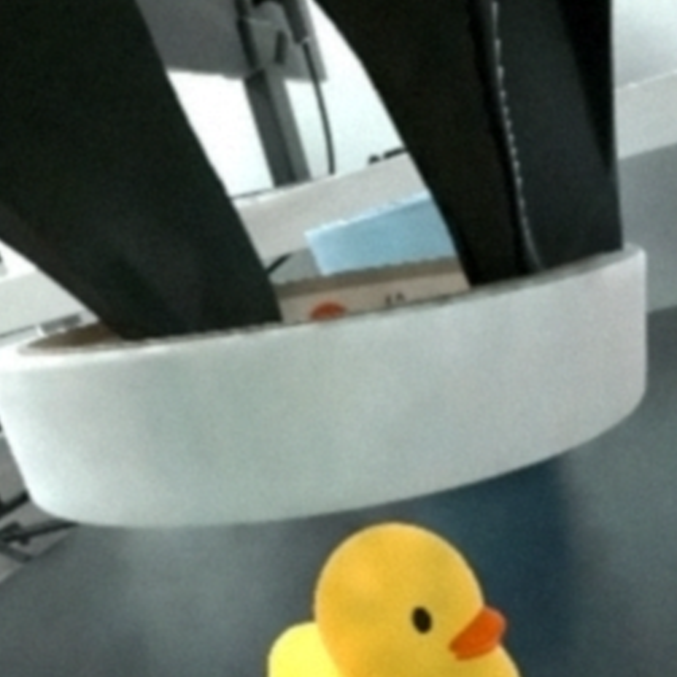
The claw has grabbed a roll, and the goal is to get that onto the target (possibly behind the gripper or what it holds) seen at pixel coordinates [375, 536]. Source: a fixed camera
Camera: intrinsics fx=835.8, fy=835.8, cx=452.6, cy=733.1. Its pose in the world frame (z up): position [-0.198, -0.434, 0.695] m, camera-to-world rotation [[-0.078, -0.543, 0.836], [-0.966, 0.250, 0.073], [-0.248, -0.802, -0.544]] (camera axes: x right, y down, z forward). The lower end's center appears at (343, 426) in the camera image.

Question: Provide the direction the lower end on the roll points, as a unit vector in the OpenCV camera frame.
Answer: [0.13, 0.83, 0.54]
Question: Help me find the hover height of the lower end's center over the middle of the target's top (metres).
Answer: 0.017 m
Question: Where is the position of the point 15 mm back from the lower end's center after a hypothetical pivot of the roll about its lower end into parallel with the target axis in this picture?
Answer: (309, 319)
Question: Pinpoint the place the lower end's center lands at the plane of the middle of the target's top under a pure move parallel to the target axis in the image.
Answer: (378, 534)
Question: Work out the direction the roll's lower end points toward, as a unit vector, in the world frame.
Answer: [-0.01, 0.12, -0.99]
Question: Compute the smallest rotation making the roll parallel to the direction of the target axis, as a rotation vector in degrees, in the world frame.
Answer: [-7, -1, 0]
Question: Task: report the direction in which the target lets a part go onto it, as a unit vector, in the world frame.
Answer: [0.00, 0.00, -1.00]
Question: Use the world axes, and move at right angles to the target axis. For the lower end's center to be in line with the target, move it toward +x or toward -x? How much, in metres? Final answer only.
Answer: 0.000 m
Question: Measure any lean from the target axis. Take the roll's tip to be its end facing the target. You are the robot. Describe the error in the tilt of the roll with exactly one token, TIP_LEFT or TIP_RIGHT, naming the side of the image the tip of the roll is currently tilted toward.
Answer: TIP_LEFT
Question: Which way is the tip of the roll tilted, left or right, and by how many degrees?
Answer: Left, 6.7 degrees
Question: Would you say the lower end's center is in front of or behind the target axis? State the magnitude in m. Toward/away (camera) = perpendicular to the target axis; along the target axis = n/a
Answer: 0.000 m
